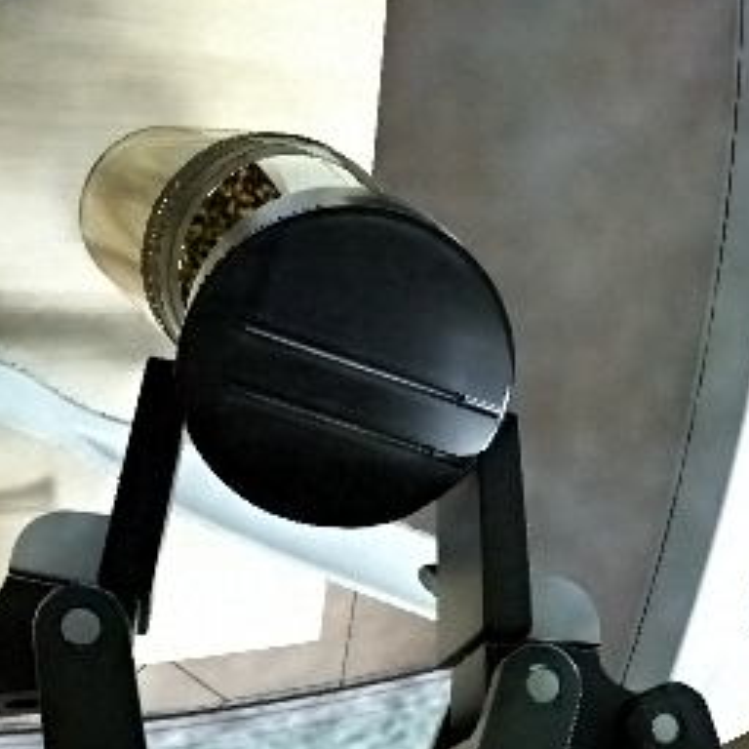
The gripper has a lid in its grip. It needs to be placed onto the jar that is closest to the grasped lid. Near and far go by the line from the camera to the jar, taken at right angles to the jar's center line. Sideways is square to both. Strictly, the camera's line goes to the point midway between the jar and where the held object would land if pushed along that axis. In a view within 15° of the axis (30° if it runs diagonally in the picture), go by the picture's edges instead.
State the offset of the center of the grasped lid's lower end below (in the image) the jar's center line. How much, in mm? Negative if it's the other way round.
6.5

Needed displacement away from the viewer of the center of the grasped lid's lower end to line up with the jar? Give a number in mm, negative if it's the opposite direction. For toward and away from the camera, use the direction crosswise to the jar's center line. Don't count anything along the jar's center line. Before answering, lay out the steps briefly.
Leading end at (336, 337), jar at (293, 271)
Gap along the axis ≈ 12.6 mm
Pushed straight on, it lands at (305, 319)
Its miss has a component of 33.6 px away from the viewer
Scale that way ≈ 5.16 px/mm
Offset = 33.6 / 5.16 = 6.5 mm
So: -6.5

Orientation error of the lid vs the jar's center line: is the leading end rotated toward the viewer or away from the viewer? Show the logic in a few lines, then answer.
Leading end at (336, 337)
10 mm back along its center line: (342, 357)
If it were straight, that would be at (365, 353)
The difference has a component of 16.3 px toward the viewer
At about 5.63 px/mm, that's 16.3 / 5.63 = 2.9 mm
Its back end leans asin(2.9 / 10) = 17° that way, so its leading end points away from the viewer
So: Away

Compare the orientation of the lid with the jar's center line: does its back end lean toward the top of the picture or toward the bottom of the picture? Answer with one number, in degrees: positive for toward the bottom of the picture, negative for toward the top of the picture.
12

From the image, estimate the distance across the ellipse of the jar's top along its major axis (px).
255 px

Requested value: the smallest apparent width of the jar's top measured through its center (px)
231 px

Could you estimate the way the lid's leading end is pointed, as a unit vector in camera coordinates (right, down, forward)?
[-0.01, -0.27, 0.96]

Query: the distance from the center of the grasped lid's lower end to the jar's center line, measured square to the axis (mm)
9.2 mm
